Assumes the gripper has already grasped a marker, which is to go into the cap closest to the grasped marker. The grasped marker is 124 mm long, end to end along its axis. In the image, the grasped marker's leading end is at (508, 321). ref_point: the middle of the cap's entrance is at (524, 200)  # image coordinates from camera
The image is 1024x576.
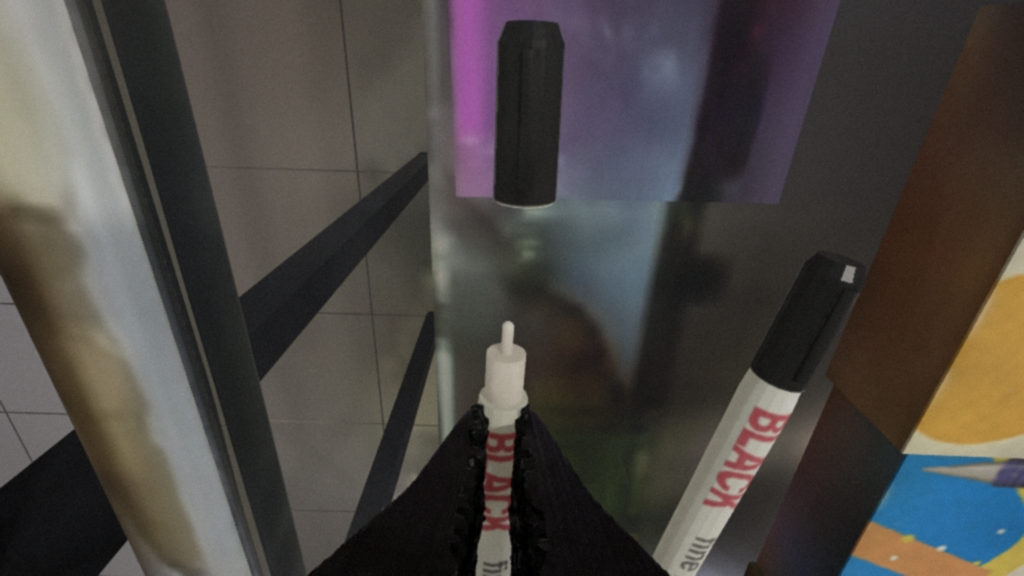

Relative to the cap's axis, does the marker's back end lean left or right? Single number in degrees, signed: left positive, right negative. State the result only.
2
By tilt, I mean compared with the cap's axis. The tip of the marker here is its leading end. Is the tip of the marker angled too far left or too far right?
Too far right
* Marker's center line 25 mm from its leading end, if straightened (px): (505, 428)
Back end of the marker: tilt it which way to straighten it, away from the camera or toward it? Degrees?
Away from the camera, 2°
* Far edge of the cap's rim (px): (524, 194)
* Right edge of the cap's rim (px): (551, 201)
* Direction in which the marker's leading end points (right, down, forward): [0.06, -0.92, -0.39]
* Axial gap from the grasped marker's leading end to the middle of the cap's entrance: 22 mm
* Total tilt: 3 deg
